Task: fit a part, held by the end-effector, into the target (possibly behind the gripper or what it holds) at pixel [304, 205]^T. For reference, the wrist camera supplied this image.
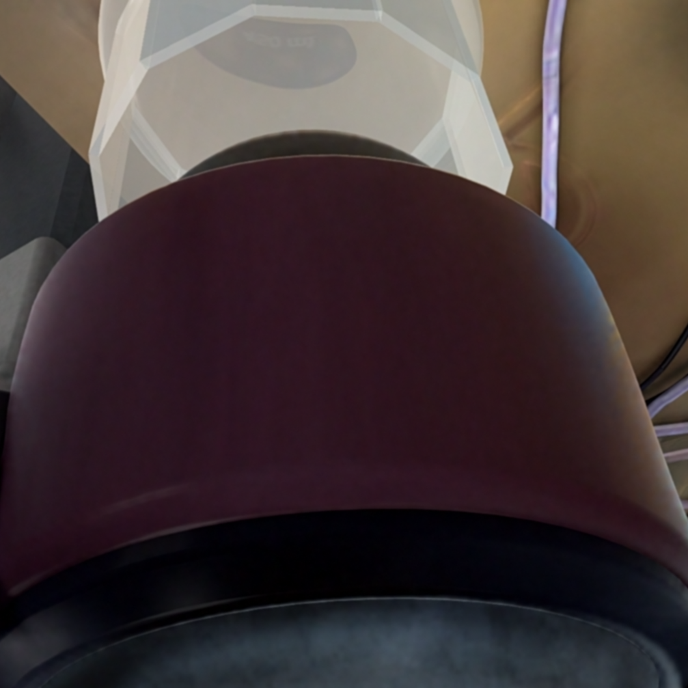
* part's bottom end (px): (311, 262)
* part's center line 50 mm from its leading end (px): (333, 584)
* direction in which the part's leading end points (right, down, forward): [-0.07, -0.74, 0.67]
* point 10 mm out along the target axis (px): (308, 249)
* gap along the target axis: 0.0092 m
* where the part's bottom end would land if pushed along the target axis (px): (308, 222)
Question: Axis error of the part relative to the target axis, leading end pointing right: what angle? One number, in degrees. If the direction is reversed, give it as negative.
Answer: +1
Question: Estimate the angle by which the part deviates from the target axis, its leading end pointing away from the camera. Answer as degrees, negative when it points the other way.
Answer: 0
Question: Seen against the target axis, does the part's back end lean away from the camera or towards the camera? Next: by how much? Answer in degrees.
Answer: 0°
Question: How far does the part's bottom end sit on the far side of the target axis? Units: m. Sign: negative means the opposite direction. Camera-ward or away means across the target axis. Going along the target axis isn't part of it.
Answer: +0.0031
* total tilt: 1°
